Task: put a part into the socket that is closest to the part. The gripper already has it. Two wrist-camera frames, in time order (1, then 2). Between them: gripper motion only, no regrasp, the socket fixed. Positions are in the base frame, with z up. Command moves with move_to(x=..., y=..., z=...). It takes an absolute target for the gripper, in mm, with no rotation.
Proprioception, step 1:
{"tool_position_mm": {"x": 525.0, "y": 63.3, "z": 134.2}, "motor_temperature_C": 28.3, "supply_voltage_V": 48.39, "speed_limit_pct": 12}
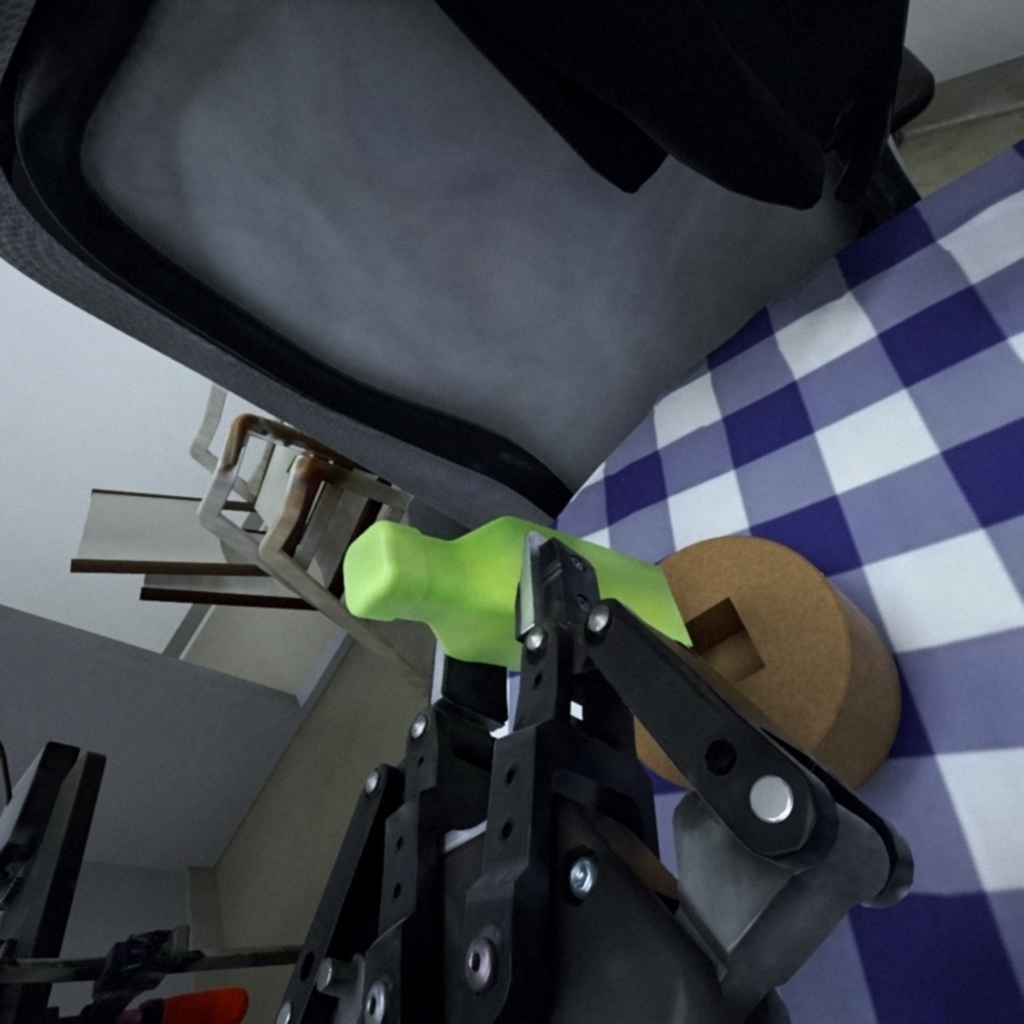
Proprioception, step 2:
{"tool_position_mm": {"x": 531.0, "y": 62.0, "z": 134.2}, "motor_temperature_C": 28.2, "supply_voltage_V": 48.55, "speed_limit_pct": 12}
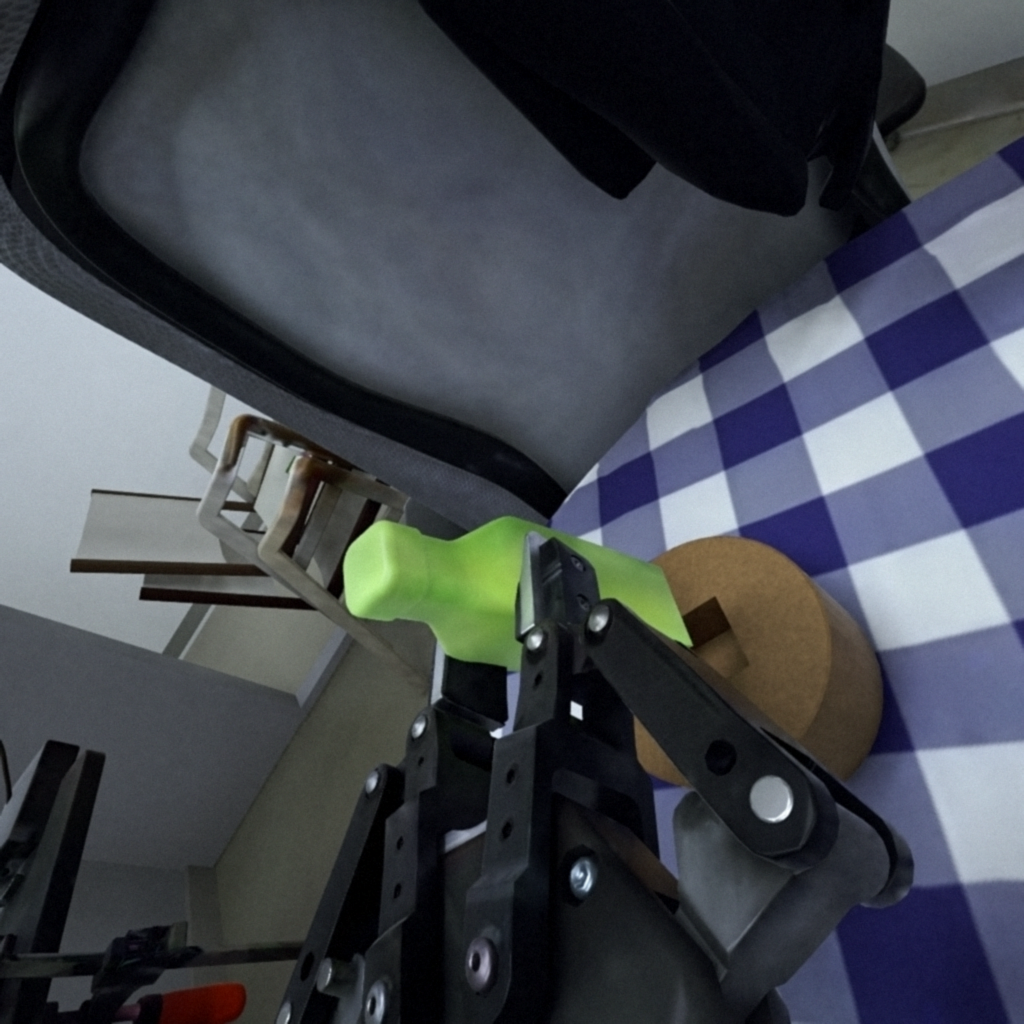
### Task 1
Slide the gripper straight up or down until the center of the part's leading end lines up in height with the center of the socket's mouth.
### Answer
move_to(x=531.0, y=62.0, z=98.2)
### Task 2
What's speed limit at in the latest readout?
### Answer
12%
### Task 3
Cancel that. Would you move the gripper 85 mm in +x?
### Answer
move_to(x=616.0, y=62.0, z=134.2)
